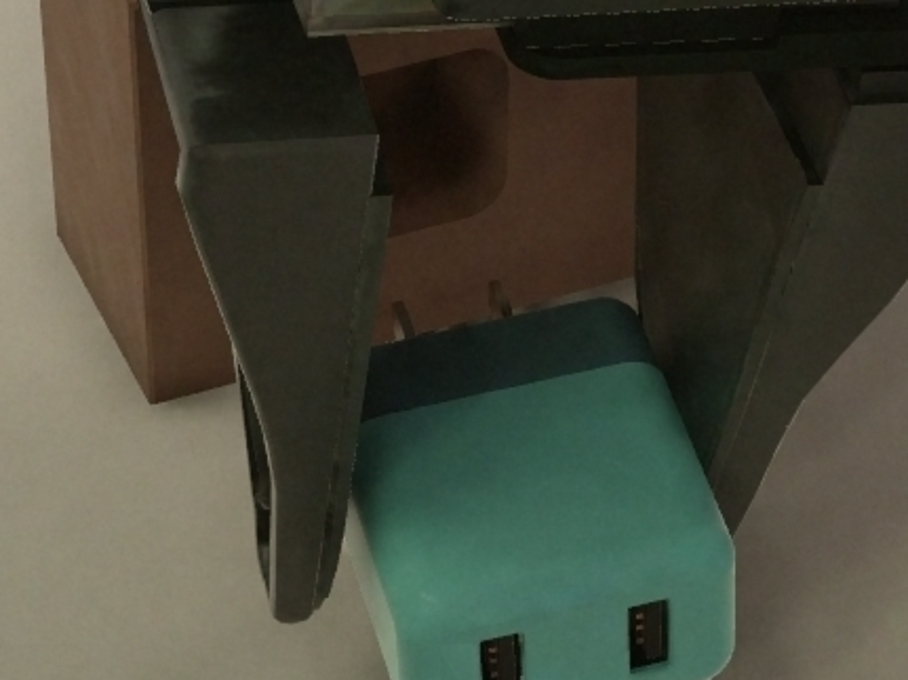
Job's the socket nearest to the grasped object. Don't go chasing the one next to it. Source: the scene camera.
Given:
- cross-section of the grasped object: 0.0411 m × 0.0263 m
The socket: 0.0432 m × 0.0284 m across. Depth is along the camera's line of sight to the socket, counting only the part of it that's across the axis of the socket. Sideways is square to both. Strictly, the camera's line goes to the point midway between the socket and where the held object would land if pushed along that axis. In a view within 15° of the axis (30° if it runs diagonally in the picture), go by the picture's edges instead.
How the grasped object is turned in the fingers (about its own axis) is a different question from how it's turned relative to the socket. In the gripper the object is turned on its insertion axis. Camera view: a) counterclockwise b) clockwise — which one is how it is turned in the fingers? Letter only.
a
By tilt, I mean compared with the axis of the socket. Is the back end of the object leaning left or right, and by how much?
Left, 9°
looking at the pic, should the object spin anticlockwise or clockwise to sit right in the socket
clockwise
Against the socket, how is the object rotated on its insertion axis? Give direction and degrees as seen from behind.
Anticlockwise 4°
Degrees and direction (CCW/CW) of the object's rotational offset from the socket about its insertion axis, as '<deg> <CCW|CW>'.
4 CCW
